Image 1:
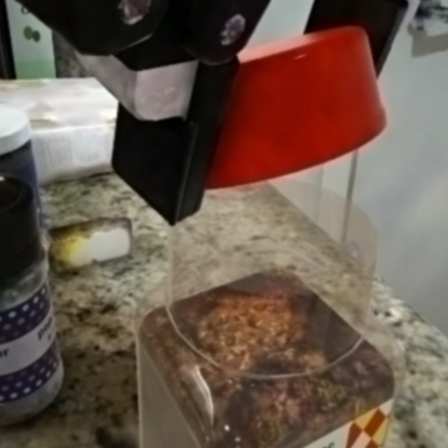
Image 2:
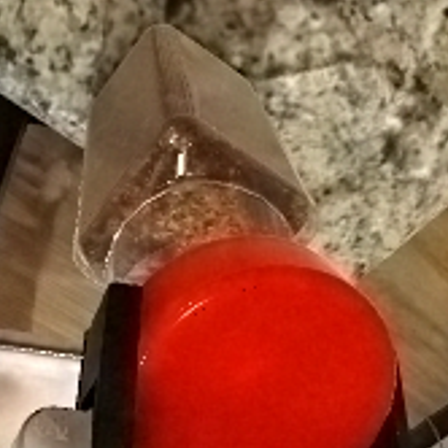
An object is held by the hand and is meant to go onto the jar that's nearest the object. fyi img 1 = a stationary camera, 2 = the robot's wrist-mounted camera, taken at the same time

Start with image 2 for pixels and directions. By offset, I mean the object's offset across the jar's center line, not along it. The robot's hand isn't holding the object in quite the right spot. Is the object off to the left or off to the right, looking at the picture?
It's off to the right.

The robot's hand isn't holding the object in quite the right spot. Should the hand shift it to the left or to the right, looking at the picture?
It should shift it to the left.

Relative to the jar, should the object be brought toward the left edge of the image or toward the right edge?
It should be brought toward the left edge.

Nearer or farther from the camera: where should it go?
farther

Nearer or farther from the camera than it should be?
nearer

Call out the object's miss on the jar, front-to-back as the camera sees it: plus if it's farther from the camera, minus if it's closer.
-4 mm

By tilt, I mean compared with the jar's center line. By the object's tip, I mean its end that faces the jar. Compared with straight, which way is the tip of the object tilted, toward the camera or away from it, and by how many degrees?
Away from the camera, 18°

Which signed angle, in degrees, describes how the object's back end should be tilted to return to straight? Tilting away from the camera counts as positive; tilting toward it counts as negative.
+18°

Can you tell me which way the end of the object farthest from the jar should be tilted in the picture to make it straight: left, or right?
Left

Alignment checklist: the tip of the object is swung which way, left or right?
left

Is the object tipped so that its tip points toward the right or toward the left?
Its tip points toward the left.
